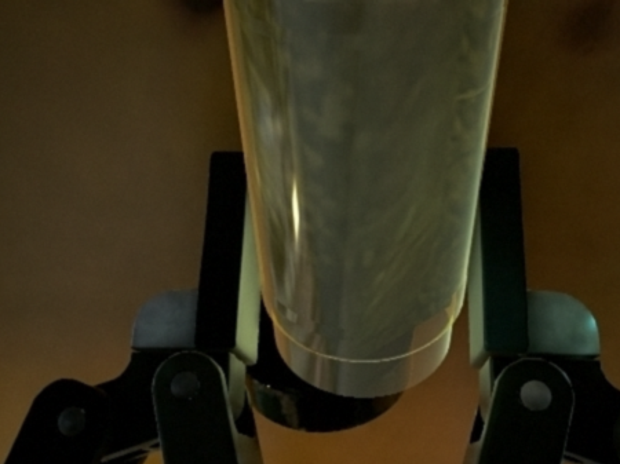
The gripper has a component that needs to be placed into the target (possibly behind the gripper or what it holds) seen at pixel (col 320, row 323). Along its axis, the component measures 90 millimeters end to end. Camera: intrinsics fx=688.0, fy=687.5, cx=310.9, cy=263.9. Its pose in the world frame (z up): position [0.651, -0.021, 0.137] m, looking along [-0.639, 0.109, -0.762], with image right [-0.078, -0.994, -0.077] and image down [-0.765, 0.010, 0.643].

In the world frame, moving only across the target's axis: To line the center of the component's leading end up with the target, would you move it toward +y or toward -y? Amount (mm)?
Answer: +y, 10.0 mm
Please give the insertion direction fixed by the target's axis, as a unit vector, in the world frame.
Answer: [-1.00, 0.00, 0.01]
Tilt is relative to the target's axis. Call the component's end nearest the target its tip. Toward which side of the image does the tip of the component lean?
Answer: Left
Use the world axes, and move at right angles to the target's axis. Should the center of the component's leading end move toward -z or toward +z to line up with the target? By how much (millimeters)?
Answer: -z, 4.8 mm
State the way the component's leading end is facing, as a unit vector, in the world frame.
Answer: [-1.00, 0.04, -0.05]
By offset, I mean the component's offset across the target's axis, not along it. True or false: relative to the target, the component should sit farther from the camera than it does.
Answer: True
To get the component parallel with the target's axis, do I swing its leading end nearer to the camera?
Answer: Yes
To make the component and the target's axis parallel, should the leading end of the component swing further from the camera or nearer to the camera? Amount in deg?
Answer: Nearer, 3°
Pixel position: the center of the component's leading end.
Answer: (362, 325)
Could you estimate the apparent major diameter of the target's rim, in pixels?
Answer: 176 px
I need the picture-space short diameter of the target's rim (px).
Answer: 123 px
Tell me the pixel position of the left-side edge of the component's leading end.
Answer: (274, 329)
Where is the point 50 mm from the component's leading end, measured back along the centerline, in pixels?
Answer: (363, 136)
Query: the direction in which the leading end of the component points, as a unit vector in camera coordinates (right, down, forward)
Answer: [0.05, 0.73, 0.68]
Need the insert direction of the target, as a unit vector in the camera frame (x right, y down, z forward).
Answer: [0.08, 0.77, 0.63]
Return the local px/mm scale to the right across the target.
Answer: 4.2
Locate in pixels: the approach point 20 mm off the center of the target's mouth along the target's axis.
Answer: (314, 257)
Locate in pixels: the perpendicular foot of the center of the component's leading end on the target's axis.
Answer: (319, 311)
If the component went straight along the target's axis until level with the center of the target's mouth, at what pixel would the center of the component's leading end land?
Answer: (362, 337)
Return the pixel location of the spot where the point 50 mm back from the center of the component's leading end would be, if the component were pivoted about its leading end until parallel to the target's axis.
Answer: (353, 129)
